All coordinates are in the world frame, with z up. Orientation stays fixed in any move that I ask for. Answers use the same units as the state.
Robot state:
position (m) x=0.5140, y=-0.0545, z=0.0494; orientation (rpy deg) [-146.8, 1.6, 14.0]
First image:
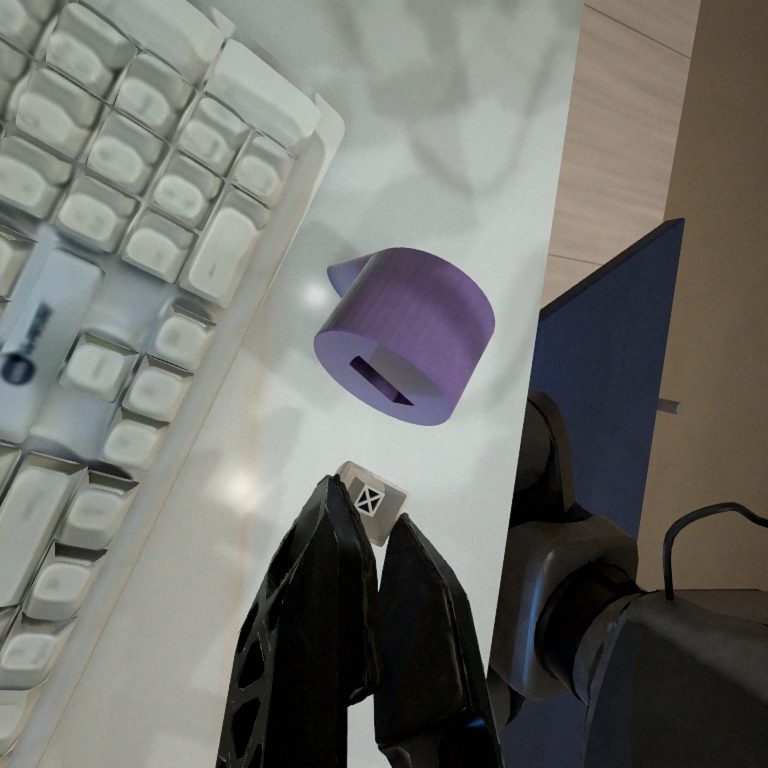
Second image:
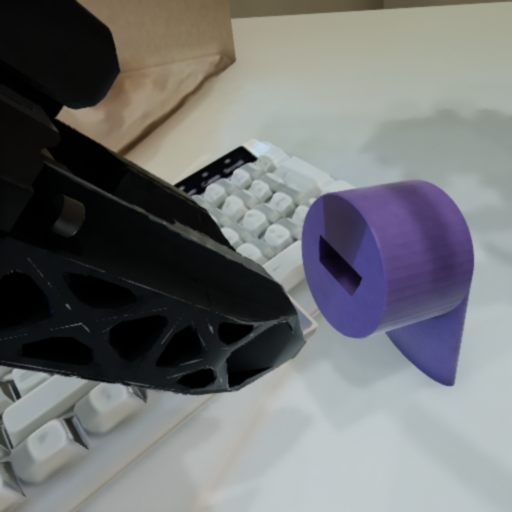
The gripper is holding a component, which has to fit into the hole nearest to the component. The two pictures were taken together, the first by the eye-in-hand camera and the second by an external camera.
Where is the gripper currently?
x=0.5140, y=-0.0545, z=0.0494

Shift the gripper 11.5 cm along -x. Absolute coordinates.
x=0.3990, y=-0.0545, z=0.0494
